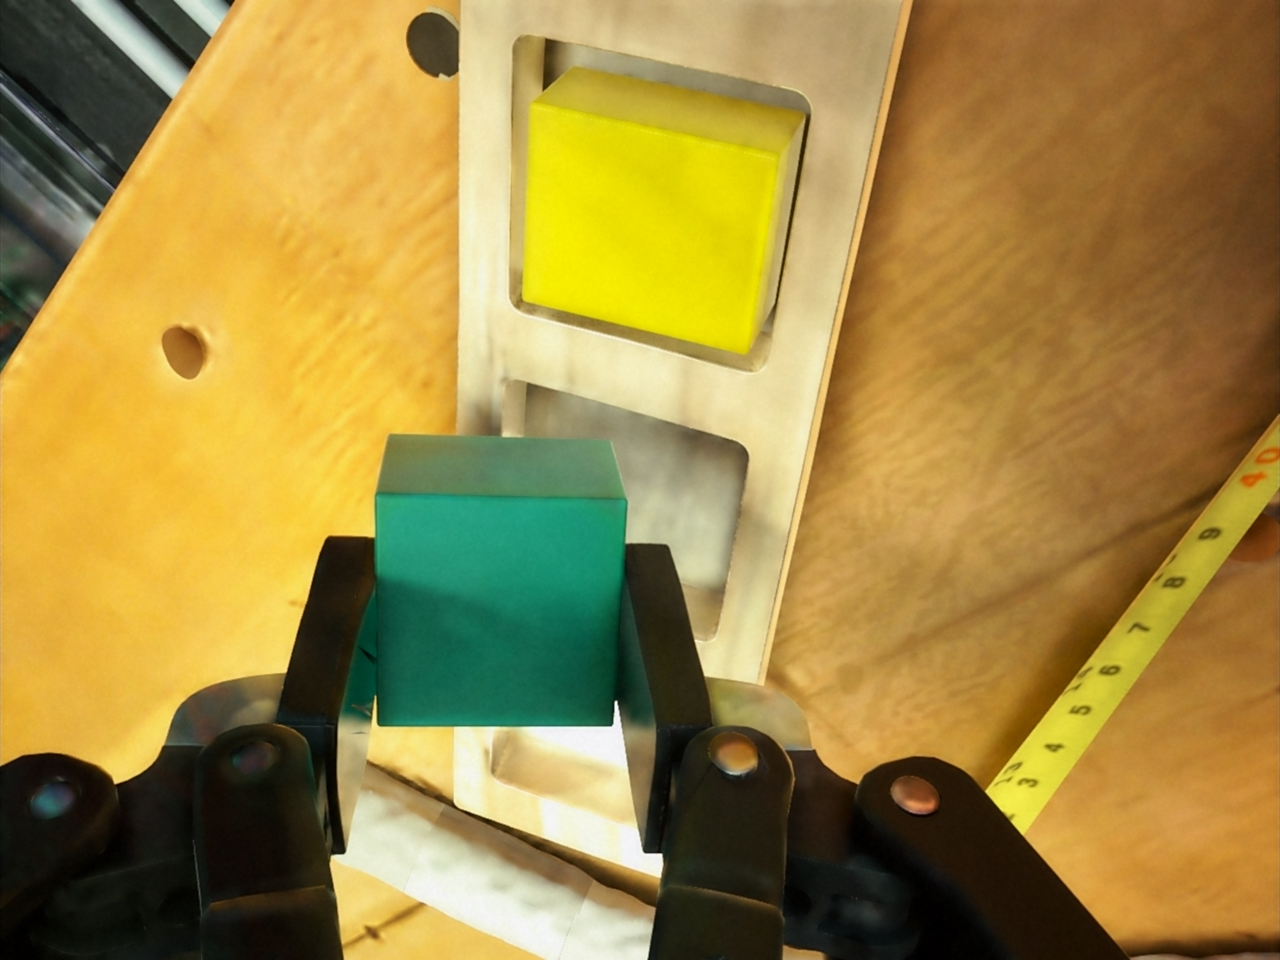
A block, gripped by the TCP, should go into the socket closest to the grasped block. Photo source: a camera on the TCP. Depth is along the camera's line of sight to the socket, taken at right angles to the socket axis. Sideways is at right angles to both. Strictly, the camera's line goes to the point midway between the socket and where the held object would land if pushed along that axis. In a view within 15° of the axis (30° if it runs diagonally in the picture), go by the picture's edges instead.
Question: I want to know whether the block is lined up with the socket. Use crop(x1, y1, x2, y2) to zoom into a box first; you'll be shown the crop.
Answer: crop(190, 160, 890, 860)
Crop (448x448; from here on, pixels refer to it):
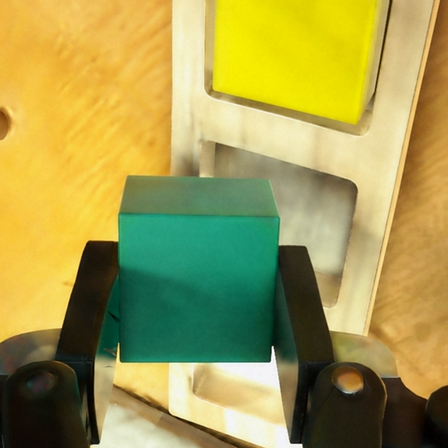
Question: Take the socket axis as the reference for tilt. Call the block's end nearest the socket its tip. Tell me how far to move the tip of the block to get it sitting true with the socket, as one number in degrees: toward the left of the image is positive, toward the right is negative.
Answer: -15°
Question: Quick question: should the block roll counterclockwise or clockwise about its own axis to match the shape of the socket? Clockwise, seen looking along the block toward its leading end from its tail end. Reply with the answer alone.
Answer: clockwise
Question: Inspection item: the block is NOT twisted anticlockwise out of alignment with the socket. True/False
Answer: False
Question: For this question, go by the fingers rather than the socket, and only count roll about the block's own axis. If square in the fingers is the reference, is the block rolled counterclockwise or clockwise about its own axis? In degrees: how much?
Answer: 0 deg
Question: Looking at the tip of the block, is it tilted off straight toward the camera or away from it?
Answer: Away
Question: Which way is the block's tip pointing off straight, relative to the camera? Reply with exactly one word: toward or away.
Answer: away
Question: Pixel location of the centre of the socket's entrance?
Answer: (271, 227)
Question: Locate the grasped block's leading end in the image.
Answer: (197, 245)
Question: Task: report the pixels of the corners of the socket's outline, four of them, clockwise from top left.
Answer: (201, 137), (360, 182), (336, 310), (195, 266)
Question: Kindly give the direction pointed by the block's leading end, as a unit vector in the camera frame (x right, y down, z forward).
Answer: [-0.11, -0.36, 0.93]
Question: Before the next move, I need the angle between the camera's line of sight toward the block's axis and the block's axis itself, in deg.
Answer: 24 deg
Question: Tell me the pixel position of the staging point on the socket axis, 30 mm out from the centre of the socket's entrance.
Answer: (222, 308)
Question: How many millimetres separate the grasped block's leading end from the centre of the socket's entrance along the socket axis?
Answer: 13.3 mm
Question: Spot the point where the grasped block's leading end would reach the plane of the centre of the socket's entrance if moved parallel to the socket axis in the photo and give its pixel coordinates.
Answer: (219, 213)
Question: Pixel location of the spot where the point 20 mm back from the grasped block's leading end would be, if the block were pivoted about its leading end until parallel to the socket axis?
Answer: (158, 300)
